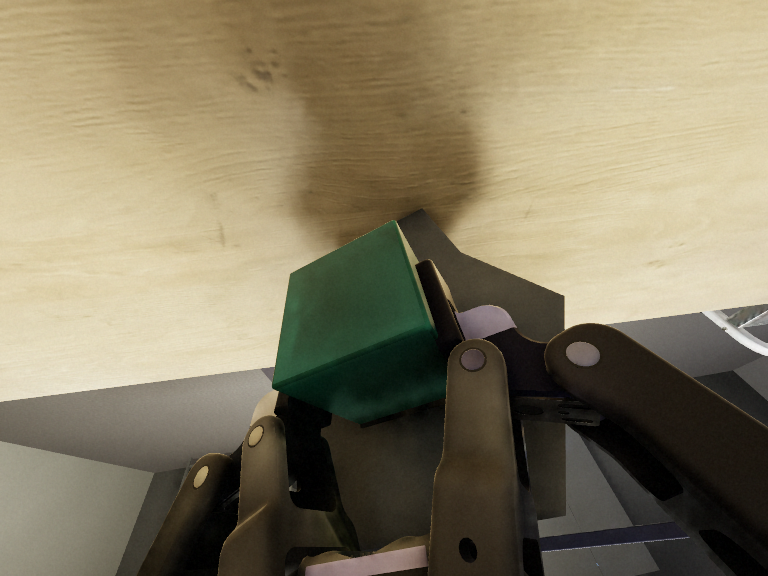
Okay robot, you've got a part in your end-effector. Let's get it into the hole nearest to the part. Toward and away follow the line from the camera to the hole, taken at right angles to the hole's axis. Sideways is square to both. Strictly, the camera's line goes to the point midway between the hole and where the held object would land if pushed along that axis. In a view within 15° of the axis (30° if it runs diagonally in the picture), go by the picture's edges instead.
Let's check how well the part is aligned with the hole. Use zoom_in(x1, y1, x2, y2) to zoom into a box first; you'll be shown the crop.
zoom_in(320, 260, 580, 520)
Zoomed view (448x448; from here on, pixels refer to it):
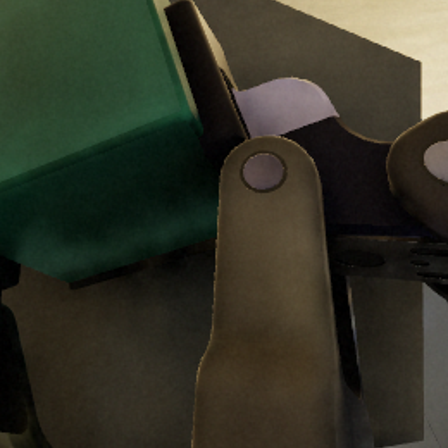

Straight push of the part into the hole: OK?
No. Shift the part 4.3 mm away from the viewer. Then guide it straight in.

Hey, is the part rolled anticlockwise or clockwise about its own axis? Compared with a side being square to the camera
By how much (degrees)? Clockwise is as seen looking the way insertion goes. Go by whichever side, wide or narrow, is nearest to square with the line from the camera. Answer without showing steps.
29 degrees clockwise

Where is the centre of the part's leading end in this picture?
(140, 160)

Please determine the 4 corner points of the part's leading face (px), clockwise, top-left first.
(55, 117), (199, 55), (265, 223), (67, 286)

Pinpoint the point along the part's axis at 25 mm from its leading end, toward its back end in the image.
(97, 117)

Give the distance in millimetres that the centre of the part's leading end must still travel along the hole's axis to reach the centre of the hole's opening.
9.2 mm

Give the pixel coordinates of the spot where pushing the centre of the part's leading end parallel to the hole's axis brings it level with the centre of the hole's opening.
(153, 172)
